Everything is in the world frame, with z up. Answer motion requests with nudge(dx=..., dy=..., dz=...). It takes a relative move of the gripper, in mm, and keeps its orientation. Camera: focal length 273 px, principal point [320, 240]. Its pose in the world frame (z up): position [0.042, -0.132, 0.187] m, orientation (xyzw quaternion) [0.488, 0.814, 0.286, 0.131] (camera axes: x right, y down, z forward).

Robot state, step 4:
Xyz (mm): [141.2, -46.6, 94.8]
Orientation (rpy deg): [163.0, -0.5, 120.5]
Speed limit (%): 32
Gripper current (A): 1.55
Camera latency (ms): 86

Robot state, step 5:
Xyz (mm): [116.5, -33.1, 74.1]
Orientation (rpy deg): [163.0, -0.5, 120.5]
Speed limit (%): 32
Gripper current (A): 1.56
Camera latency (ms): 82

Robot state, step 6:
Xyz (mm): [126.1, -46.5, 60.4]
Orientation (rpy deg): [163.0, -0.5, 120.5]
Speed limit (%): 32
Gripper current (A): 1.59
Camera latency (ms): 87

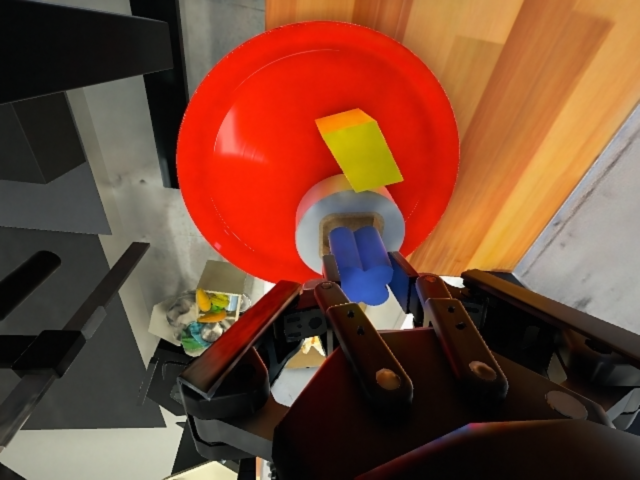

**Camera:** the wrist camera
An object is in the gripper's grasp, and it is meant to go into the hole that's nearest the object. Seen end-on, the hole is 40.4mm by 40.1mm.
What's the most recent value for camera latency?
87 ms

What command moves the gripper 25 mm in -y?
nudge(dx=0.0, dy=-25.0, dz=0.0)

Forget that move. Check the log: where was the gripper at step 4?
[141.2, -46.6, 94.8]

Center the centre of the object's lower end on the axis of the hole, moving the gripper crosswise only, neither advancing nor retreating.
nudge(dx=-2.5, dy=-2.7, dz=0.0)
